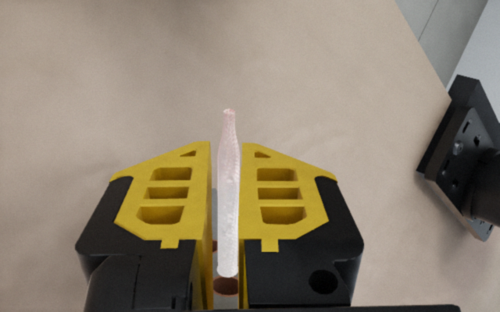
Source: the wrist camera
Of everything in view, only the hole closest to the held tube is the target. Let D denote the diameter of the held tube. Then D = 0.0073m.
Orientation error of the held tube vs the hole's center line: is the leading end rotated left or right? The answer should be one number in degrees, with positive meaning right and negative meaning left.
4
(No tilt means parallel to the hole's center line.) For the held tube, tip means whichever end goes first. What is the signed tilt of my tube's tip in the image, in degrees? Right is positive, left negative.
4°
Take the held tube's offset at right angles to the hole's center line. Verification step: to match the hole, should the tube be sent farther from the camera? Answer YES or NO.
NO
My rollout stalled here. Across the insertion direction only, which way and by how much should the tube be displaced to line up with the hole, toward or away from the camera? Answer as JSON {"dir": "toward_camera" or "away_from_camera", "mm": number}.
{"dir": "toward_camera", "mm": 2}
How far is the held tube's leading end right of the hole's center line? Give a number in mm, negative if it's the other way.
0
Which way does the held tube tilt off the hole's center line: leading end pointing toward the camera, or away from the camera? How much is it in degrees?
away, 11°
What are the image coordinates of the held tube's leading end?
(227, 269)
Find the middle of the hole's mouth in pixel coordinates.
(227, 285)
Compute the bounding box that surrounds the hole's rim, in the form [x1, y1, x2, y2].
[211, 276, 242, 295]
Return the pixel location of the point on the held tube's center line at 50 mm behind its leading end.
(229, 146)
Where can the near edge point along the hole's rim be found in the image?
(226, 295)
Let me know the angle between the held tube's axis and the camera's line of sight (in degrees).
46°
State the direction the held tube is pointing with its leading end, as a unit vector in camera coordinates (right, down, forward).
[-0.03, 0.84, 0.54]
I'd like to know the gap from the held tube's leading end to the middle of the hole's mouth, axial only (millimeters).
5 mm
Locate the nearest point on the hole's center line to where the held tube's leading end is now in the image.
(228, 273)
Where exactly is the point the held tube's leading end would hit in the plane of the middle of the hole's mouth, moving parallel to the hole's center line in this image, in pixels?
(226, 282)
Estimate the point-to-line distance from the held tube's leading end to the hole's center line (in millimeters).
2 mm
